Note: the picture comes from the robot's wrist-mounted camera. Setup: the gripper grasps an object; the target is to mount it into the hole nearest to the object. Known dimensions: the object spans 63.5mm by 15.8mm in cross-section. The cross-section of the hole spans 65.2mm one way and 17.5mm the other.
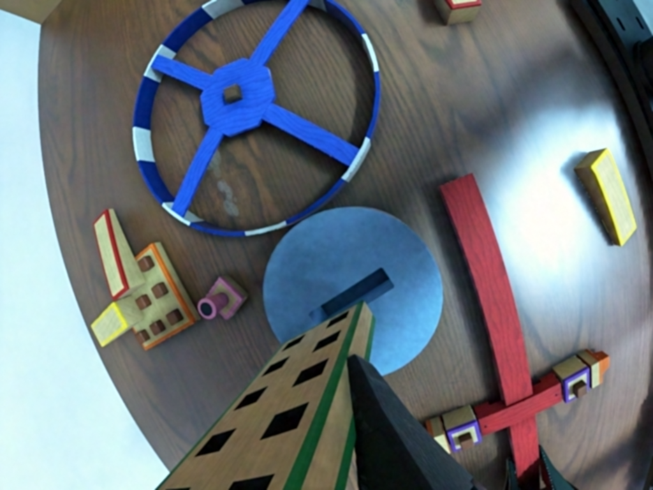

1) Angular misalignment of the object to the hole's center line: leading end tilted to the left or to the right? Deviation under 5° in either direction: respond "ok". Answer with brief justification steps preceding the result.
Leading end at (327, 332)
50 mm back along its center line: (307, 368)
If it were straight, that would be at (310, 371)
The difference has a component of 3.4 px to the left
At about 2.02 px/mm, that's 3.4 / 2.02 = 1.7 mm
Its rear end leans asin(1.7 / 50) = 2° that way, so its leading end points to the right
So: ok
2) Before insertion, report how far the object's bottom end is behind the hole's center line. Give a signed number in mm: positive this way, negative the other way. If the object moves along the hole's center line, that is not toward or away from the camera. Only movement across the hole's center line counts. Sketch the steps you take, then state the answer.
Leading end at (327, 332), hole at (350, 301)
Gap along the axis ≈ 31.8 mm
Pushed straight in, it lands at (334, 315)
Its miss has a component of 19.3 px away from the viewer
Scale that way ≈ 1.29 px/mm
Offset = 19.3 / 1.29 = 15.0 mm
So: 15.0
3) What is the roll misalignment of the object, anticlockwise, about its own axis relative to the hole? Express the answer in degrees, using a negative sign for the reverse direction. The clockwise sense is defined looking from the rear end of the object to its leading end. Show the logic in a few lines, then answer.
Across its leading end, its midline runs from (320, 322) to (333, 342)
Matched to the hole, that would run from (320, 322) to (334, 342)
So it's rolled about 2° clockwise
So: -2
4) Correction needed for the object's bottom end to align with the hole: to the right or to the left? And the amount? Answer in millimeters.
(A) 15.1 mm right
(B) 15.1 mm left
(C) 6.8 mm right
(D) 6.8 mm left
C
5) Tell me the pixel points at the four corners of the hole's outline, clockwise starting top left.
(307, 313), (381, 266), (395, 286), (321, 332)
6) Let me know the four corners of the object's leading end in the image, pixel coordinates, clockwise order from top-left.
(282, 343), (363, 298), (376, 319), (295, 362)
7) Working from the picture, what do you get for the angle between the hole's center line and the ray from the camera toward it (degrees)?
19°
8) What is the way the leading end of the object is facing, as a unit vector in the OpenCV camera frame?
[0.20, -0.10, 0.98]
